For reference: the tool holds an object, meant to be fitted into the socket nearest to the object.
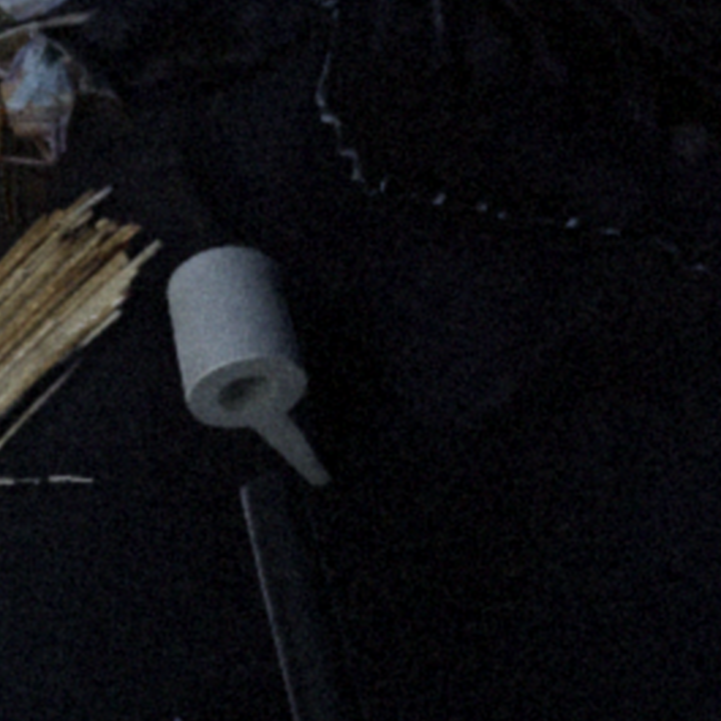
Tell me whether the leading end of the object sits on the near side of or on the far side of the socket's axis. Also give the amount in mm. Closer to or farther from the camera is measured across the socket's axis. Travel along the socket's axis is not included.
far side, 2.0 mm
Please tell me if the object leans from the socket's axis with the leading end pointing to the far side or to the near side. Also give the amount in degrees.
0 degrees
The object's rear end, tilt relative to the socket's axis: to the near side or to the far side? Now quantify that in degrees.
0 degrees
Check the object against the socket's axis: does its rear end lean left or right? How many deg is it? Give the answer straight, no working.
left, 1 degree
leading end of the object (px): (271, 485)
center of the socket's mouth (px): (247, 394)
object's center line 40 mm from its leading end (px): (318, 677)
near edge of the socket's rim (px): (243, 377)
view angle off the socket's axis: 57 degrees
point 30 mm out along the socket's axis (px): (279, 522)
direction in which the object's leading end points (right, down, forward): [-0.27, -0.82, 0.50]
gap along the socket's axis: 21.0 mm
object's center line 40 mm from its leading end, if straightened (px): (321, 676)
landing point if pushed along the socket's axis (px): (250, 399)
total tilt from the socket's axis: 1 degree
